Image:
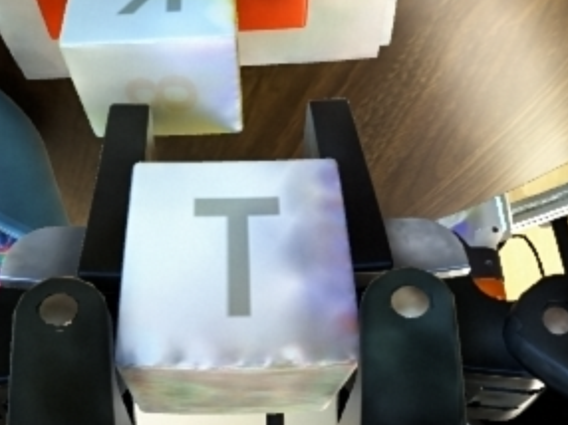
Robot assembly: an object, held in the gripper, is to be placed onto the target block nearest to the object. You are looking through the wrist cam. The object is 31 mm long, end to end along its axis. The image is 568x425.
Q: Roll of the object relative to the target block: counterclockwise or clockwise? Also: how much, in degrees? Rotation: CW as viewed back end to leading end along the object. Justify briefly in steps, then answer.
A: Across its leading end, its midline runs from [142, 210] to [324, 208]
Matched to the target block, that would run from [142, 213] to [324, 205]
So it's rolled about 3° clockwise
Answer: 3° clockwise
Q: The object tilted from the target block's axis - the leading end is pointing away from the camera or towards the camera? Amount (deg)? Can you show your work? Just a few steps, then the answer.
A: If it were straight, the object would be seen about 66° from end-on
It's seen about 59° from end-on
Its back end leans 66 - 59 = 7° towards the camera, so its leading end points away from the camera
Answer: 7° away
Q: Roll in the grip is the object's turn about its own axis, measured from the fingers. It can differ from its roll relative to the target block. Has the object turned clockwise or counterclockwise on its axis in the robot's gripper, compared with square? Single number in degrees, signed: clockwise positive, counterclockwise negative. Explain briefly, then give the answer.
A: Across its leading end, its midline runs from [142, 210] to [324, 208]
Square in the fingers, that would run from [142, 211] to [324, 207]
So it's rolled about 1° clockwise
Answer: 1
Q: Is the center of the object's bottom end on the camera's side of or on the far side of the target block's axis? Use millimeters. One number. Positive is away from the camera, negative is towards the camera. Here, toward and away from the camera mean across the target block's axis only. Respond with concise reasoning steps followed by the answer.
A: Leading end at [233, 210], target block at [157, 94]
Gap along the axis ≈ 21.1 mm
Pushed straight on, it lands at [230, 104]
Its miss has a component of 8.7 px away from the camera
Scale that way ≈ 3.19 px/mm
Offset = 8.7 / 3.19 = 2.7 mm
Answer: 2.7
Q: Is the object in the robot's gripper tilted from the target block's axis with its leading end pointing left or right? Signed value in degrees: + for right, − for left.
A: 1
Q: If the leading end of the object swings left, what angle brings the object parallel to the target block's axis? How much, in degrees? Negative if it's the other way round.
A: 1
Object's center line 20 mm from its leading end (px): [235, 325]
